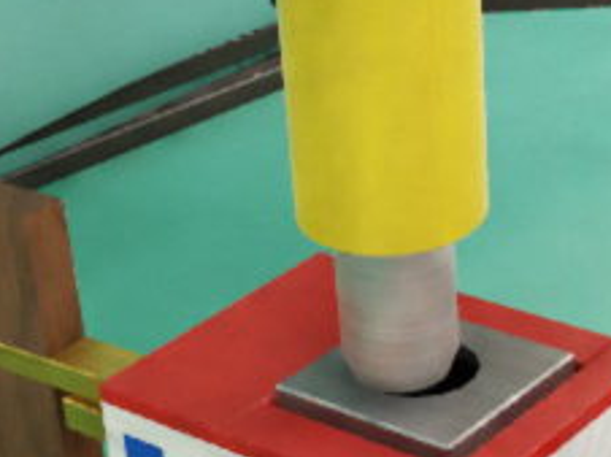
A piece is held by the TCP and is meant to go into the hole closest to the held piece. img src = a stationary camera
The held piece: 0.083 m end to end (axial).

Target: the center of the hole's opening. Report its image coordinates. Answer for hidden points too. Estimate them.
(418, 366)
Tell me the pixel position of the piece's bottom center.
(401, 366)
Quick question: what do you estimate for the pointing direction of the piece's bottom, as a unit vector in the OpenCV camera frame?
[0.09, 0.87, 0.48]
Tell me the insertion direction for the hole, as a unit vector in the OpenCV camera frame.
[0.09, 0.89, 0.44]
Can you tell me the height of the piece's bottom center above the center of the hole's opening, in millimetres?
1 mm
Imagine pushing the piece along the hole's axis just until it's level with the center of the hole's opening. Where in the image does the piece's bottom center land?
(401, 376)
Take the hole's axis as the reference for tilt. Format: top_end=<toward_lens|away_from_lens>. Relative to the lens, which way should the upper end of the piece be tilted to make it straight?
top_end=away_from_lens
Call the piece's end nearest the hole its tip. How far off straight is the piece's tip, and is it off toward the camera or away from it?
3°, away from the camera
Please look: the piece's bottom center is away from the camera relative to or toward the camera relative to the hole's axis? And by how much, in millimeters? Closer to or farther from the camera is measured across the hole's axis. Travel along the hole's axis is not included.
Toward, 2 mm
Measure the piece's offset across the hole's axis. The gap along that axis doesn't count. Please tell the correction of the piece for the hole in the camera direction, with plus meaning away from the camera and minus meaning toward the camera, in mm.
+2 mm
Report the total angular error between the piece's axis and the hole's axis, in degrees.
3°
